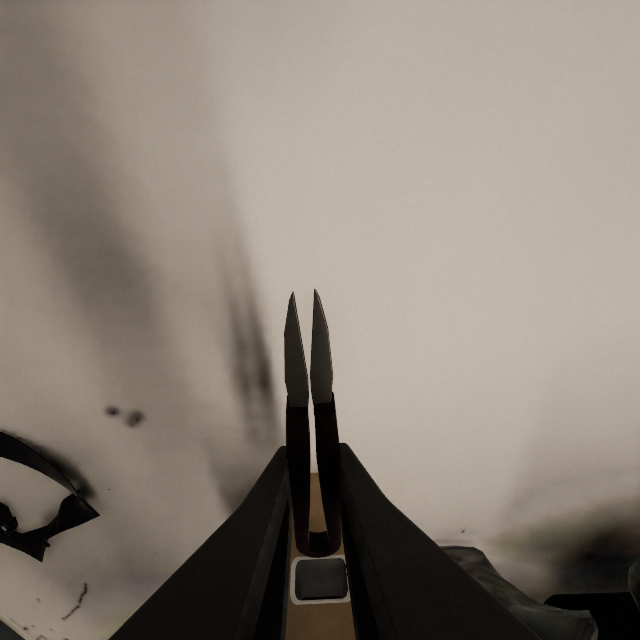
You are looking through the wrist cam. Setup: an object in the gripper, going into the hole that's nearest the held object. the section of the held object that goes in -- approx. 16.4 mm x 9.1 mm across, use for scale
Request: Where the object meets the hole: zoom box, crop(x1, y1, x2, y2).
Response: crop(190, 390, 420, 620)
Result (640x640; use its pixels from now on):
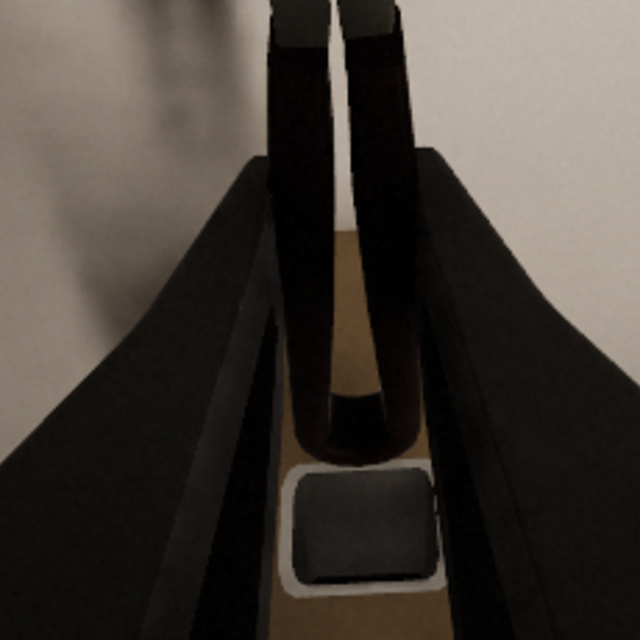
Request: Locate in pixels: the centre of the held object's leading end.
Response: (359, 439)
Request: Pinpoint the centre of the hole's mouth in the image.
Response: (364, 524)
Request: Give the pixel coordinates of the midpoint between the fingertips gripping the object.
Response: (345, 194)
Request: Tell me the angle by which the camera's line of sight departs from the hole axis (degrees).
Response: 23
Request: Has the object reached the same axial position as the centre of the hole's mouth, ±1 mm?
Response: No
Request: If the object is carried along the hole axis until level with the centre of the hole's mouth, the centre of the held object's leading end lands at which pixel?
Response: (363, 539)
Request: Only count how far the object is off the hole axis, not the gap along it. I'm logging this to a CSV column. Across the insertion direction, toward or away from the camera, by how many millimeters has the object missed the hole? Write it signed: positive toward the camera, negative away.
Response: 1.9
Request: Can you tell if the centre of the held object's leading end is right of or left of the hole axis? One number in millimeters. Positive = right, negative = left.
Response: -0.2
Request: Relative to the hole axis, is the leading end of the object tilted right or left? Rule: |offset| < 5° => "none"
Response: none
